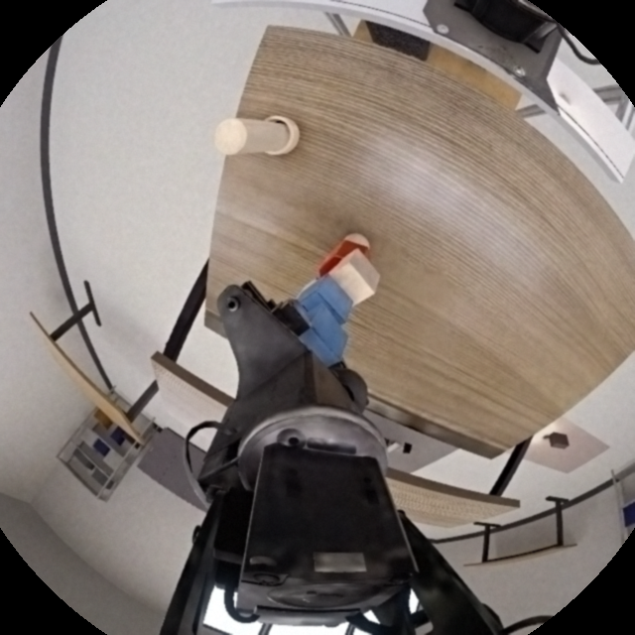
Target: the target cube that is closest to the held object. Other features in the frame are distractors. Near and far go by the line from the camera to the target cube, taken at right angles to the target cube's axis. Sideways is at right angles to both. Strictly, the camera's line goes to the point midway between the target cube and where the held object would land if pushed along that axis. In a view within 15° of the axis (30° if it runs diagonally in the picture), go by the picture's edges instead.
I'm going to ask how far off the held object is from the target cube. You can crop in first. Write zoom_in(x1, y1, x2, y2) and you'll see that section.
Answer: zoom_in(270, 260, 390, 380)
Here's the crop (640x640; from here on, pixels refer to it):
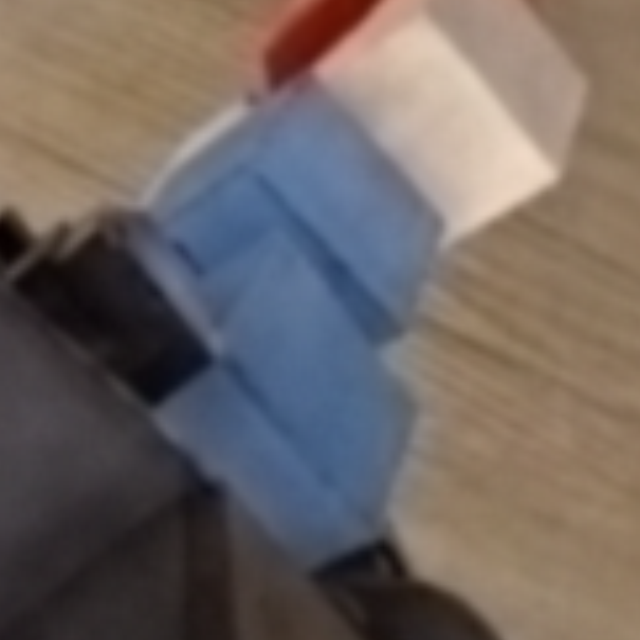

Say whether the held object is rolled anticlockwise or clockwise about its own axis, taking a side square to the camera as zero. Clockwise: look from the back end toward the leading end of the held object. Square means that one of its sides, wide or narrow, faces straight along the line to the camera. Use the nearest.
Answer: clockwise

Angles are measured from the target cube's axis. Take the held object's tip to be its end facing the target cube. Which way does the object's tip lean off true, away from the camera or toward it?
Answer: Away

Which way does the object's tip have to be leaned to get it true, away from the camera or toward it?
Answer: Toward

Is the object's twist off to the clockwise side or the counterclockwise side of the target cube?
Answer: clockwise

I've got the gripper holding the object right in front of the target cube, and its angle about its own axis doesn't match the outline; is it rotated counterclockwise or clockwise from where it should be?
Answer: It's rotated 3° clockwise from where it should be.

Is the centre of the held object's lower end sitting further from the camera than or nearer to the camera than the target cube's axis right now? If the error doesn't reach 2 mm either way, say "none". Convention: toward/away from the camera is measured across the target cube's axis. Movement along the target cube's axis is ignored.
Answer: further

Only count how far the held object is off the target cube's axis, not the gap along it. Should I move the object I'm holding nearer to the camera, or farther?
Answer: I should move it nearer.

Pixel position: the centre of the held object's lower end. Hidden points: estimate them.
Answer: (259, 375)

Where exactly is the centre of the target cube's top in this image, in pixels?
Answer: (246, 303)

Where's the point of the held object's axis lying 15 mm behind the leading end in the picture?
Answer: (226, 436)

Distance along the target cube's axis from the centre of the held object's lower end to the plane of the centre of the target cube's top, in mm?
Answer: 6.4 mm

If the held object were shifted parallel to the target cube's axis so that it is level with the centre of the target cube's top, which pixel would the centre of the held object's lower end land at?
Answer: (274, 345)

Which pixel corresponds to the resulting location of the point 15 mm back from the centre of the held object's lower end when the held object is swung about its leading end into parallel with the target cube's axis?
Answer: (220, 452)
